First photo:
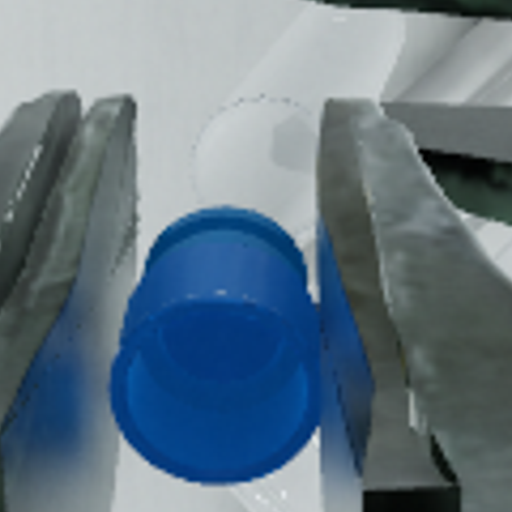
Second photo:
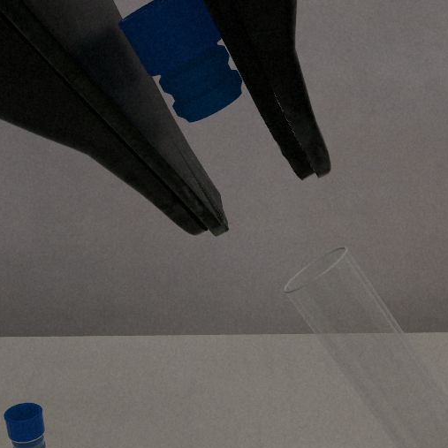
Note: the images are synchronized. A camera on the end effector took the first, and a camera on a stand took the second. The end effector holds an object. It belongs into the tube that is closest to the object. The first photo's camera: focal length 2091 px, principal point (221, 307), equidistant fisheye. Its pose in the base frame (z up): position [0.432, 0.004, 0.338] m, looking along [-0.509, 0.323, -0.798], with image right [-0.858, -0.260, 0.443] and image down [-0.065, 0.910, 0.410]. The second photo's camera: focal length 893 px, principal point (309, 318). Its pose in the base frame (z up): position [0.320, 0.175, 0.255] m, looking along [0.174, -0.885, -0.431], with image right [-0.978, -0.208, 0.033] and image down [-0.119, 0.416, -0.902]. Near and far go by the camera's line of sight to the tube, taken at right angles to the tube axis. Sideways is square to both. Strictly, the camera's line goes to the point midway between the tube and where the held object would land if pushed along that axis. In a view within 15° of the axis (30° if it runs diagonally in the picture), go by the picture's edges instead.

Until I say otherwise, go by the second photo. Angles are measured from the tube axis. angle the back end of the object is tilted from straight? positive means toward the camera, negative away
+11°
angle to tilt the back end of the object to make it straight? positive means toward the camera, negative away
-11°
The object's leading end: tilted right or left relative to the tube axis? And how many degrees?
left, 6°
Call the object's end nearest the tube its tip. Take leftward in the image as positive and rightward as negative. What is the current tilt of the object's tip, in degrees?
6°
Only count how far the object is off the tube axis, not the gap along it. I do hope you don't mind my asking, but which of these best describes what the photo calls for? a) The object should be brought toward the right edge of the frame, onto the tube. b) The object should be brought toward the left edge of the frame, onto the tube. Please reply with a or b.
b
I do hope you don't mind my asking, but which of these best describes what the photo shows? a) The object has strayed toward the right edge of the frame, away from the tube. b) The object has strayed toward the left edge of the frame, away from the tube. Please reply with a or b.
a
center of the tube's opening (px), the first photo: (264, 170)
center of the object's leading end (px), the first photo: (226, 272)
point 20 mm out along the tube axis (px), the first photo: (224, 234)
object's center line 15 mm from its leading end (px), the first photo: (217, 381)
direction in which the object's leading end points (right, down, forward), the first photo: [0.04, -0.45, 0.89]
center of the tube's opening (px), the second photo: (314, 268)
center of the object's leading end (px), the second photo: (214, 106)
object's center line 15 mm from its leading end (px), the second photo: (163, 12)
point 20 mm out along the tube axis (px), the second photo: (241, 162)
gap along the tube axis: 29.0 mm
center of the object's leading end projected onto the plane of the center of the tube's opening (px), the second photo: (323, 263)
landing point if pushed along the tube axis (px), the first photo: (284, 172)
